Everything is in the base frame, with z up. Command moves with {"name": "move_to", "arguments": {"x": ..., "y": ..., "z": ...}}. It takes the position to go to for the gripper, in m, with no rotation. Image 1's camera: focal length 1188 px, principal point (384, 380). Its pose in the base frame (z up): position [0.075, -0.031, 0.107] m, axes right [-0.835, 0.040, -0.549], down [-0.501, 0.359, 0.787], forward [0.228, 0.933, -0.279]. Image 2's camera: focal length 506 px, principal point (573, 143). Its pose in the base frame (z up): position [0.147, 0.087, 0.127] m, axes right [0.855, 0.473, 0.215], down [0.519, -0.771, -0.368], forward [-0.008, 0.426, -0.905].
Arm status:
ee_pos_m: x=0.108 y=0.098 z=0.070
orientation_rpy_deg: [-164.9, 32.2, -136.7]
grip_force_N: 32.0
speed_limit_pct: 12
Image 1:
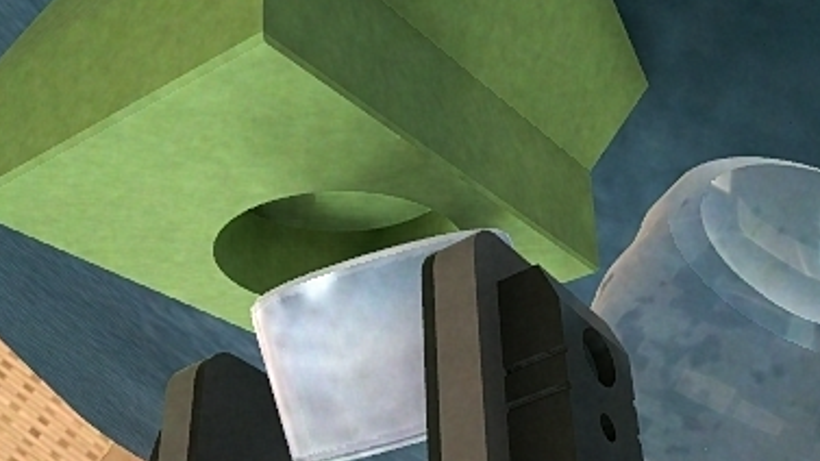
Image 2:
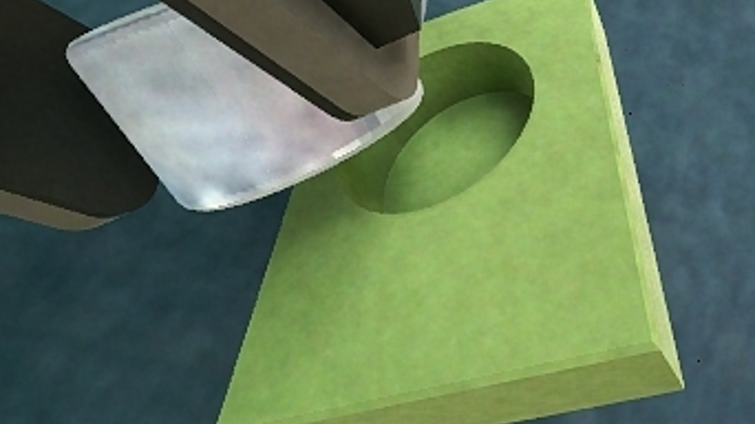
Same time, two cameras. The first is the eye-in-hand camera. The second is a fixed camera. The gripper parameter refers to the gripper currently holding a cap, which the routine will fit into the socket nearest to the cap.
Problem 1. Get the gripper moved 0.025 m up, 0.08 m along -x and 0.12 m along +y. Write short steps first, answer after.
Now at x=0.108 y=0.098 z=0.070
Move by x=-0.080 y=0.120 z=0.025
x: 0.108 - 0.080 = 0.028
y: 0.098 + 0.120 = 0.218
z: 0.070 + 0.025 = 0.095
Answer: {"name": "move_to", "arguments": {"x": 0.028, "y": 0.218, "z": 0.095}}

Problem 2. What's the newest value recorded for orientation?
[-164.9, 32.2, -136.7]
